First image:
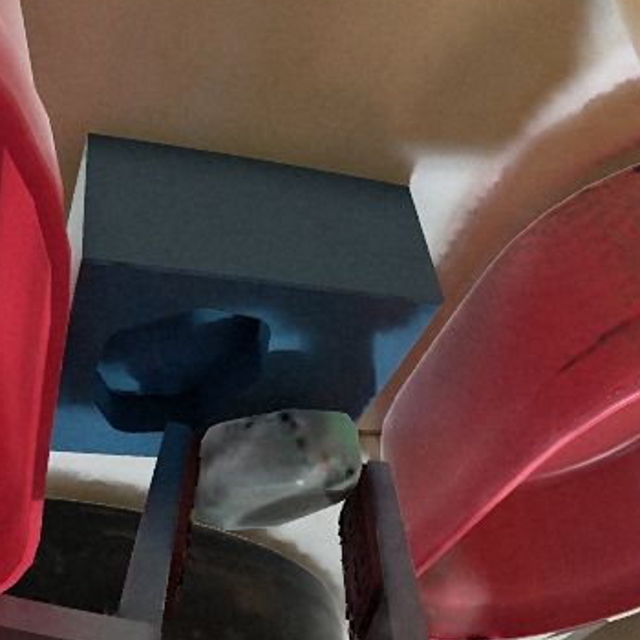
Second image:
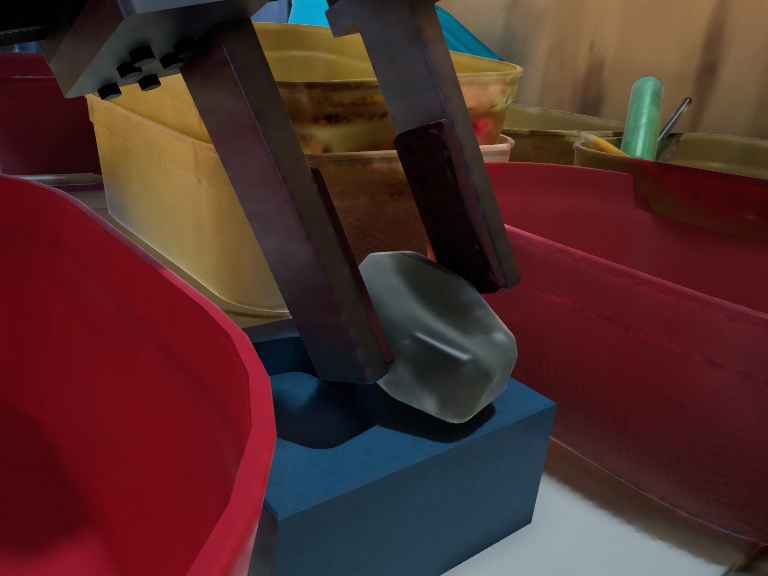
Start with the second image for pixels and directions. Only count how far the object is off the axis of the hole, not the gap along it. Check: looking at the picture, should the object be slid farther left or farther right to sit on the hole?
Farther left
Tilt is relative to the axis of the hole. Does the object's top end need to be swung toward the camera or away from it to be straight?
The top end needs to be swung away from the camera.
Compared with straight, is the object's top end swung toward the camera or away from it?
The top end is swung toward the camera.
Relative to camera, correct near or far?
Near
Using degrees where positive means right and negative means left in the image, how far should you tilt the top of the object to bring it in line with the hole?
-9°
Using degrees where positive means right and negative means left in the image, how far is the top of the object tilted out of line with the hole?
9°
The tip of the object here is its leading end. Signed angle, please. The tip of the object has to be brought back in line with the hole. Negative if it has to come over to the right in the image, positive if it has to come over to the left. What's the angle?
-9°
